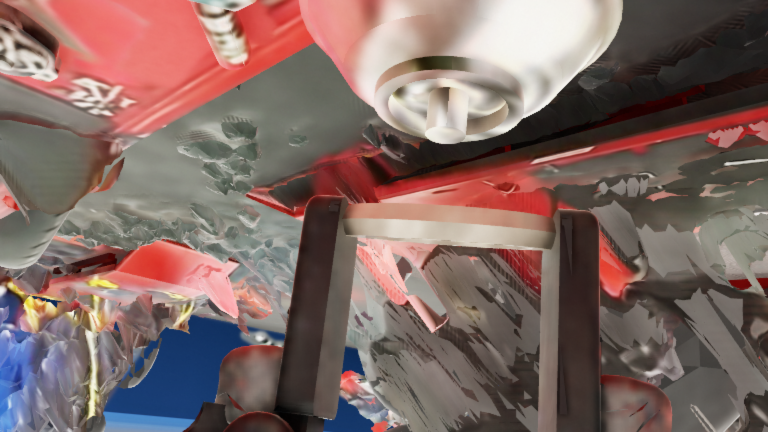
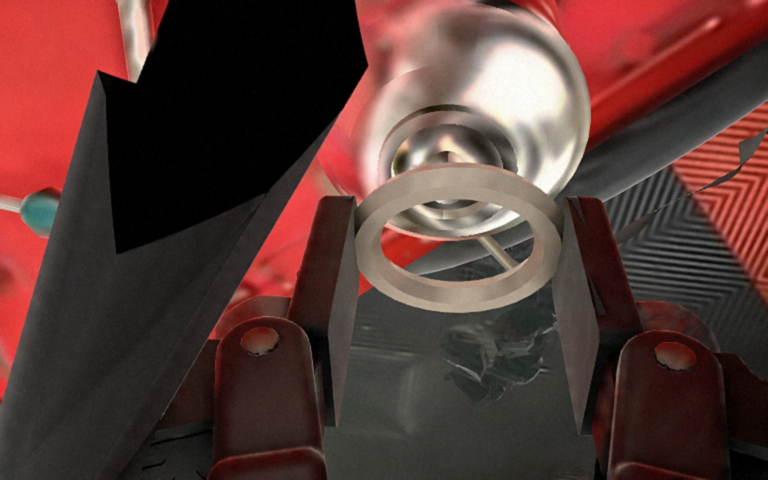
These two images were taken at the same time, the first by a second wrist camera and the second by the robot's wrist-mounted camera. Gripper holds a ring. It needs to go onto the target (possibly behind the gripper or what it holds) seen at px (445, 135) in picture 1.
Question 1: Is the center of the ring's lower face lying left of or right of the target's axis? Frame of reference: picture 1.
Right
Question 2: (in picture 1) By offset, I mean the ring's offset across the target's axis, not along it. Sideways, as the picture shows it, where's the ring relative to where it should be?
Too far right
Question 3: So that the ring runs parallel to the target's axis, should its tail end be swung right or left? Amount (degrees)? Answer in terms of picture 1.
Left, 1°
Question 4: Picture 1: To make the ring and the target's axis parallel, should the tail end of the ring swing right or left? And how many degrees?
Left, 1°
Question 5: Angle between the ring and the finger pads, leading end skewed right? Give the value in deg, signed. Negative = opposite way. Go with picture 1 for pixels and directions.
0
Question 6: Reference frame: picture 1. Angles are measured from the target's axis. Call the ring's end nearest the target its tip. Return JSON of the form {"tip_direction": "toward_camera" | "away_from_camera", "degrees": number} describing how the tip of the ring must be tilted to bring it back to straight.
{"tip_direction": "away_from_camera", "degrees": 14}
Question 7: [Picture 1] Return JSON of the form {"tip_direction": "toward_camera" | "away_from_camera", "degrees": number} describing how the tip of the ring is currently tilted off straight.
{"tip_direction": "toward_camera", "degrees": 14}
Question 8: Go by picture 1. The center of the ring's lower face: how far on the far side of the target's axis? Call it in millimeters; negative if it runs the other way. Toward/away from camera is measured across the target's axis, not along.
-0.5
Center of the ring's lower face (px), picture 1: (449, 213)
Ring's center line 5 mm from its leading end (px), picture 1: (447, 240)
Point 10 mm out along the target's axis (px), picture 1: (441, 182)
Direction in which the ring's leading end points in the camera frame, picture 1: [0.07, -1.00, 0.06]
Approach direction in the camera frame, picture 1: [0.11, -0.95, 0.30]
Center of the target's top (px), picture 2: (446, 188)
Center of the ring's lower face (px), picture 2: (456, 233)
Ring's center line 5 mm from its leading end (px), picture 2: (456, 254)
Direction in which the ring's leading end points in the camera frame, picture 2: [0.06, -0.78, 0.62]
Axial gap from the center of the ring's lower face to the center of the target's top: 16.4 mm
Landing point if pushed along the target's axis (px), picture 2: (456, 186)
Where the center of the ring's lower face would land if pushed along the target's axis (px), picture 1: (455, 135)
